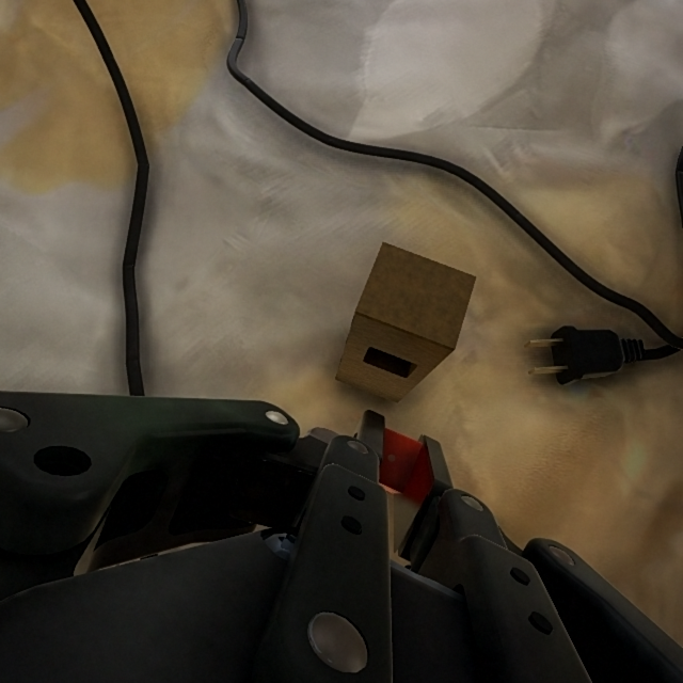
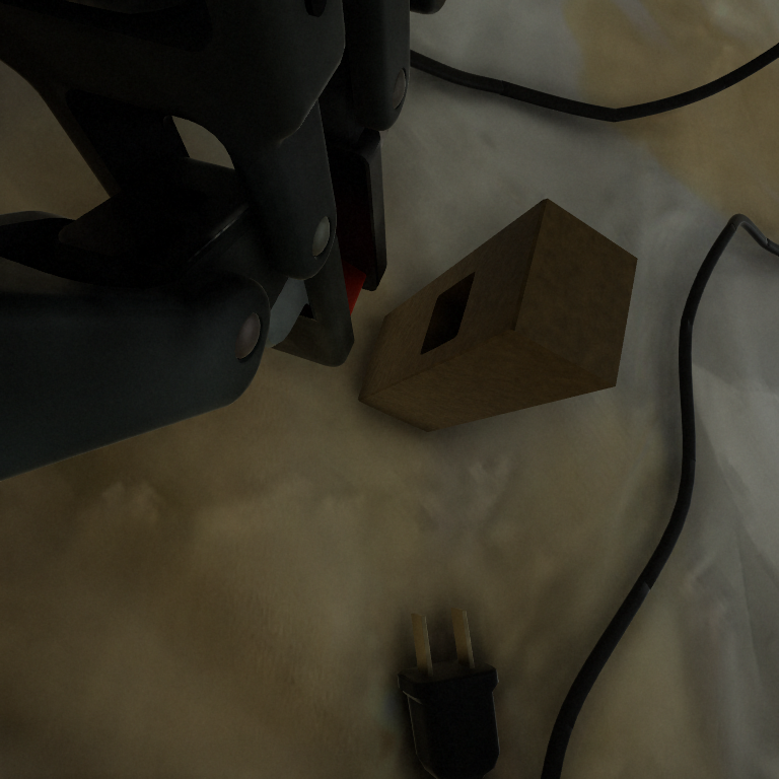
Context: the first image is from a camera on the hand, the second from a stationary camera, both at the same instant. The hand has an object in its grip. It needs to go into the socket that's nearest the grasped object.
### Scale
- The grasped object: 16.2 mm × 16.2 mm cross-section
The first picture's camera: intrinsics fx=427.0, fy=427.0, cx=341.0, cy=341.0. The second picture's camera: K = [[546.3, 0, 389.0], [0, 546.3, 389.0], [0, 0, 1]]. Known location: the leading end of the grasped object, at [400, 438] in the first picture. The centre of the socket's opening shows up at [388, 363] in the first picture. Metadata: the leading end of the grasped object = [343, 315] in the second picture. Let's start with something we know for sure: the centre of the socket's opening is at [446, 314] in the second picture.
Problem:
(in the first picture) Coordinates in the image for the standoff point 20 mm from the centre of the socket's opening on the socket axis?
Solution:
[369, 417]

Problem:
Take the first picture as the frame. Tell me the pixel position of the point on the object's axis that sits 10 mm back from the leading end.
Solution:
[388, 467]

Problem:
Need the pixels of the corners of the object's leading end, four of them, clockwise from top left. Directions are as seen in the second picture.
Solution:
[370, 268], [347, 327], [316, 360], [339, 305]

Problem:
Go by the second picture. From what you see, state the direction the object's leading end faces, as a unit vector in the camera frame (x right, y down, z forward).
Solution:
[0.84, 0.46, 0.30]

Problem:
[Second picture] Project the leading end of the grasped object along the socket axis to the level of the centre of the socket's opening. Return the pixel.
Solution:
[432, 359]

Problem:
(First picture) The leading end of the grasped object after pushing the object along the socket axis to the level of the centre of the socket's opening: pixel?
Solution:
[420, 376]

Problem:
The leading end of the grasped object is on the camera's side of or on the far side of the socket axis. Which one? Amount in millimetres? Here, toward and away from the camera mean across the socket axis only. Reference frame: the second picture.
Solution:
5.0 mm to the camera's side

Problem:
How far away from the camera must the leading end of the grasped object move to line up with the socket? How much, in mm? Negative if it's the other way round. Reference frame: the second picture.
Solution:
5.0

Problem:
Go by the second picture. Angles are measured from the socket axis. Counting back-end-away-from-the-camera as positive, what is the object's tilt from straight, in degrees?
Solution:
2 degrees

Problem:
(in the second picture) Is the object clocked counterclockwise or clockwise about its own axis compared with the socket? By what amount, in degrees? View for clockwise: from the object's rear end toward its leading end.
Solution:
11° counterclockwise

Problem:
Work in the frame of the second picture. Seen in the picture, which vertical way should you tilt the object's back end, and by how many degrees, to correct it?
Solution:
Down, 3°

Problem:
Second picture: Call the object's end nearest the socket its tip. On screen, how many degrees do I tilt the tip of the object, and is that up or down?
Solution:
3°, up

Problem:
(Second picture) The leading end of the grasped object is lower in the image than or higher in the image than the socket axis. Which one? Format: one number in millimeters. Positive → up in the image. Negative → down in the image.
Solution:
-10.6

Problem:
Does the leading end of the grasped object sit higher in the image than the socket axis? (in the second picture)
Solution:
no

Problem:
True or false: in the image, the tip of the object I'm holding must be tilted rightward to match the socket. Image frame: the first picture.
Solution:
False
